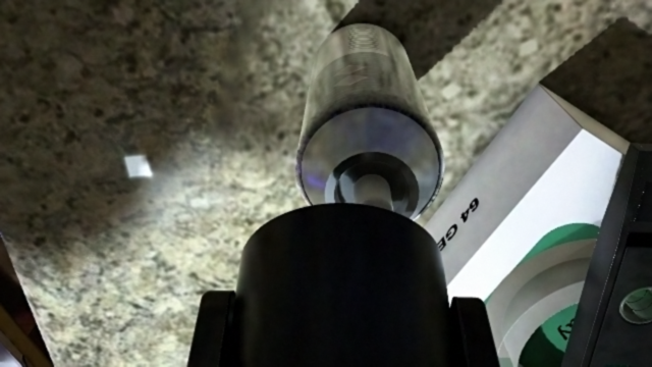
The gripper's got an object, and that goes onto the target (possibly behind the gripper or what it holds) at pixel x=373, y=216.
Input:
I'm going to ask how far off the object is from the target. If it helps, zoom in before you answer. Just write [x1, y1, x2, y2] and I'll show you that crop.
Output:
[140, 77, 430, 367]
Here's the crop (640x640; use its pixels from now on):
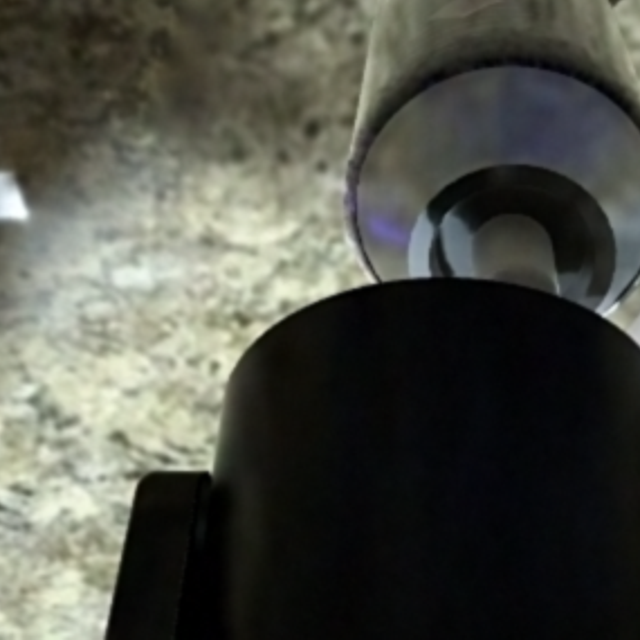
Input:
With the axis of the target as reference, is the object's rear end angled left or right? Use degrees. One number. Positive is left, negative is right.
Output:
0.6
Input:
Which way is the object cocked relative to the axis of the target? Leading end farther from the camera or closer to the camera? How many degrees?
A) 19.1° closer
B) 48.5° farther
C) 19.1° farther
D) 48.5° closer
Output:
A
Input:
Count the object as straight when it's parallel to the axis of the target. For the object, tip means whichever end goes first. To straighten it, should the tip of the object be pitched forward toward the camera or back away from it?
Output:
The tip should be pitched back away from the camera.
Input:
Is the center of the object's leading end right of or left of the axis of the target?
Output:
left
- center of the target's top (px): (516, 308)
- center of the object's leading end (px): (444, 425)
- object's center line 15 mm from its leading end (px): (444, 539)
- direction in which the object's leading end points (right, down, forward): [0.02, -0.71, 0.70]
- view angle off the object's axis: 53.7°
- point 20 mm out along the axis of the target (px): (523, 390)
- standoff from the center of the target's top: 27.5 mm
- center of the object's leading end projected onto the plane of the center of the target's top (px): (445, 307)
